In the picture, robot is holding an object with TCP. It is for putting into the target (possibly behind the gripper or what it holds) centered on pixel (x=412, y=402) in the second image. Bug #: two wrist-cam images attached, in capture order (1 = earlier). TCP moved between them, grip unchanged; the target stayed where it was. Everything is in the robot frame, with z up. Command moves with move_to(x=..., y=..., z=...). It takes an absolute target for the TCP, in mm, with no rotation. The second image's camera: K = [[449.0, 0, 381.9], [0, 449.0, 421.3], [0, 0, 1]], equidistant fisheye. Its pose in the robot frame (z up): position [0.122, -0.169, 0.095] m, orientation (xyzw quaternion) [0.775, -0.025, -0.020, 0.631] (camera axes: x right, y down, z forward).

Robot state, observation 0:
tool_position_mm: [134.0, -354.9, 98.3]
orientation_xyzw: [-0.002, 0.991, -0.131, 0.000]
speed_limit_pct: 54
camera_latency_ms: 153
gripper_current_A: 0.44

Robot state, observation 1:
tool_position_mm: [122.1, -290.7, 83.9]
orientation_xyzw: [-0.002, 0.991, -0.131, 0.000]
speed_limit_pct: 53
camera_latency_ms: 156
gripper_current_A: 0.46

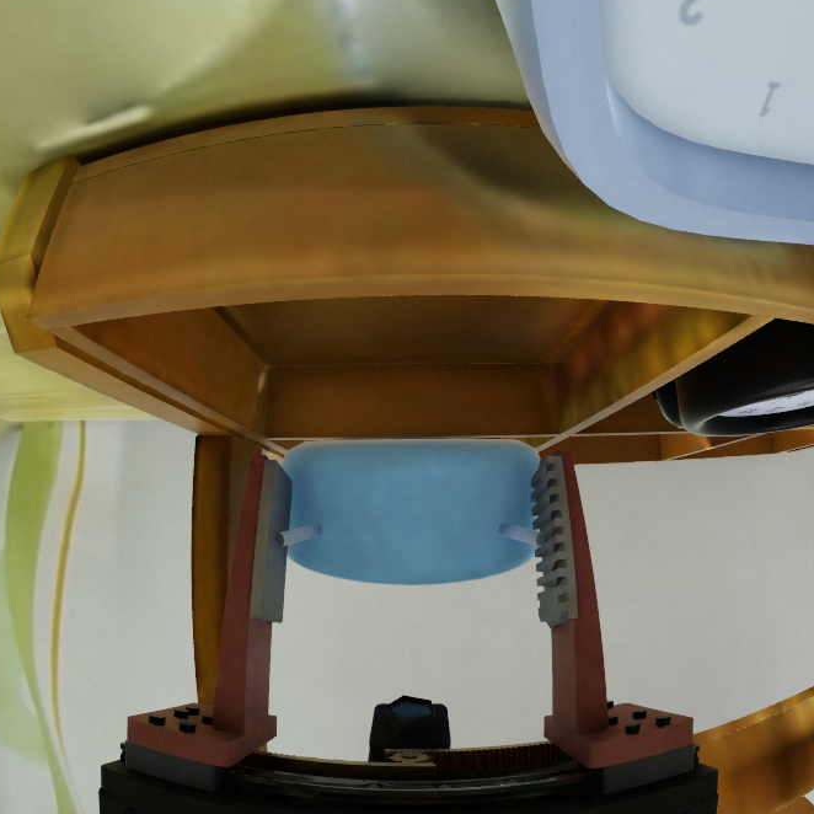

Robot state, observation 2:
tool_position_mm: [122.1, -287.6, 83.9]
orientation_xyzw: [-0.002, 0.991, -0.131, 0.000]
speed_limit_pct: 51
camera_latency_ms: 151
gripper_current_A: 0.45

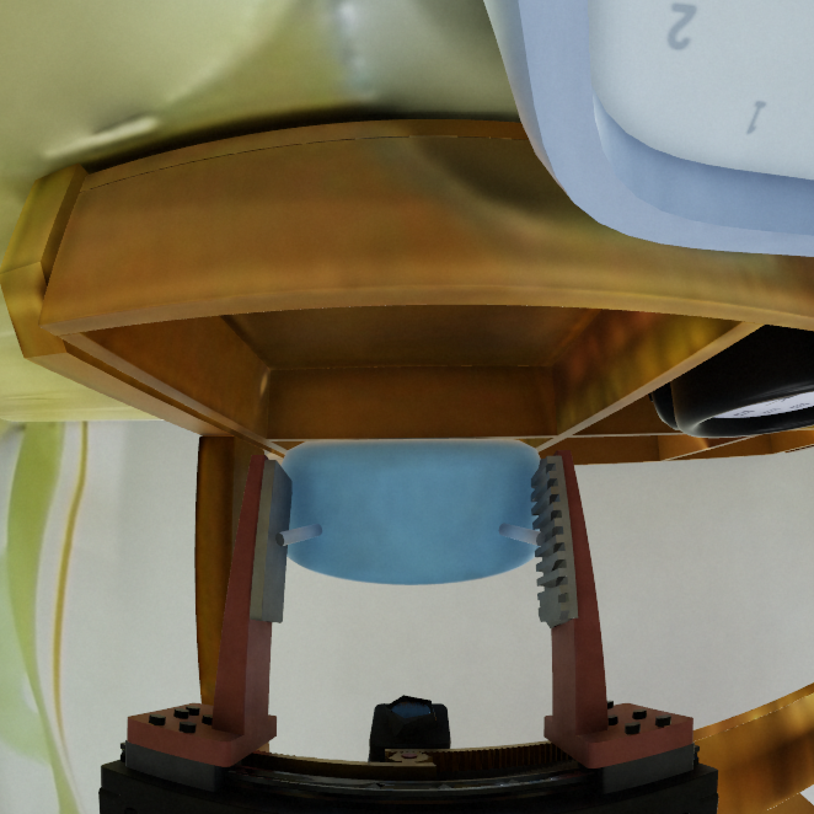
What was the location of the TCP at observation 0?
[134.0, -354.9, 98.3]

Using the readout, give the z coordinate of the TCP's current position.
83.9

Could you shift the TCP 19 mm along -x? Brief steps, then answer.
Now at [122.1, -287.6, 83.9]
Move by [-19.0, 0.0, 0.0]
x: 122.1 - 19.0 = 103.1
y: -287.6 + 0.0 = -287.6
z: 83.9 + 0.0 = 83.9
Final answer: move_to(x=103.1, y=-287.6, z=83.9)
